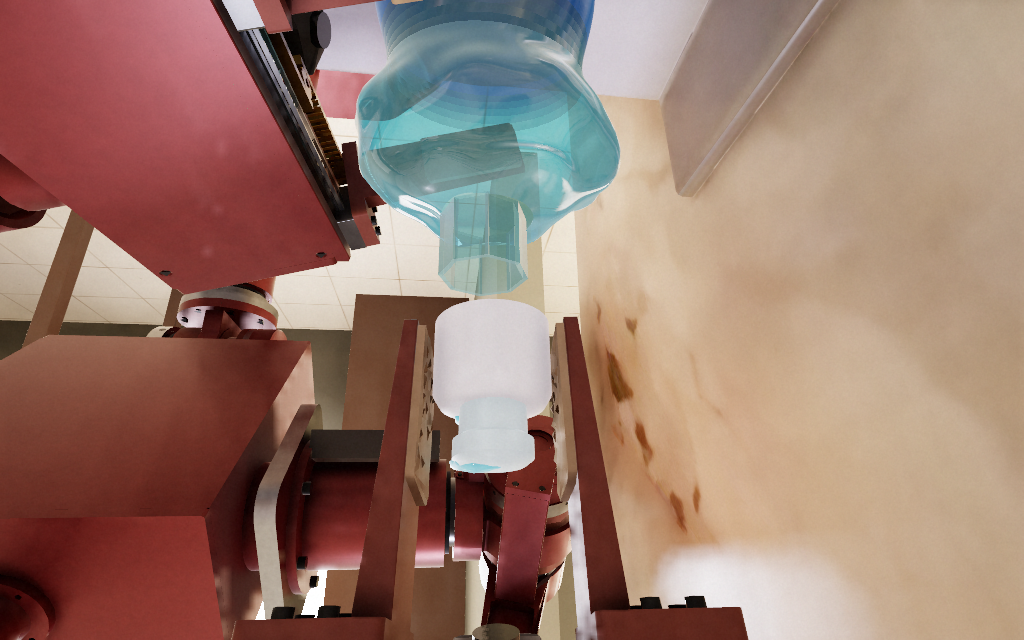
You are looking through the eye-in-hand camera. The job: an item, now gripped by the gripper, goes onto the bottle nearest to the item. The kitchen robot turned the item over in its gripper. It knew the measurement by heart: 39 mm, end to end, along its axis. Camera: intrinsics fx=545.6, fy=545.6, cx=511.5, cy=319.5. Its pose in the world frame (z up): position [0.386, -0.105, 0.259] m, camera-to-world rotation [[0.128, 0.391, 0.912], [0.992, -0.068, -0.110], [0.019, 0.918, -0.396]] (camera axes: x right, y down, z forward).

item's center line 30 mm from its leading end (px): [492, 434]
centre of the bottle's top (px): [483, 276]
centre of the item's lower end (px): [492, 327]
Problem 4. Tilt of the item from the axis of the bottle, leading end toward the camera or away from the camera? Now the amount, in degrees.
away, 4°
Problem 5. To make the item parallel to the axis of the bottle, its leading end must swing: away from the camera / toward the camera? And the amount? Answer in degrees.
toward, 4°
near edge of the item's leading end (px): [492, 298]
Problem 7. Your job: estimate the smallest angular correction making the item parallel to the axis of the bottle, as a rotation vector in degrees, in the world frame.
[1, 4, 0]
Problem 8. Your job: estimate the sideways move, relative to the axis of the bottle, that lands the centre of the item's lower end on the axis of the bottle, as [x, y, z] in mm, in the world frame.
[-0.2, -2.4, 0.0]
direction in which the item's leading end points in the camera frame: [-0.02, -0.88, 0.47]
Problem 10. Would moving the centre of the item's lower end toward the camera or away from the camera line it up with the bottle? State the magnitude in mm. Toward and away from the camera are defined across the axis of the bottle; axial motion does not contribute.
away, 0.2 mm
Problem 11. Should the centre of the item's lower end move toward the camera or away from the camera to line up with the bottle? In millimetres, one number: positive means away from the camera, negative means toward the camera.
0.2
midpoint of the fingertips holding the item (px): [492, 345]
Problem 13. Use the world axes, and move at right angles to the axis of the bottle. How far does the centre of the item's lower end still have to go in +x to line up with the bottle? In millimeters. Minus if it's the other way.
-0.2
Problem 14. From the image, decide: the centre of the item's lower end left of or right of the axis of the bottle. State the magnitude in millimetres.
right, 2.4 mm
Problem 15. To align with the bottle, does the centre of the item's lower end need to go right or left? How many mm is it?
left, 2.4 mm
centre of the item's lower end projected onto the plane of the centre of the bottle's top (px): [491, 276]
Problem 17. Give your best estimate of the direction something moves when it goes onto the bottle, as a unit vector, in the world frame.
[0.00, 0.00, -1.00]
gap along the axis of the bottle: 15.7 mm
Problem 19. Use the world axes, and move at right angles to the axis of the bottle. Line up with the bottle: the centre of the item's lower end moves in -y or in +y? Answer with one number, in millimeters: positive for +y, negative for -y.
-2.4
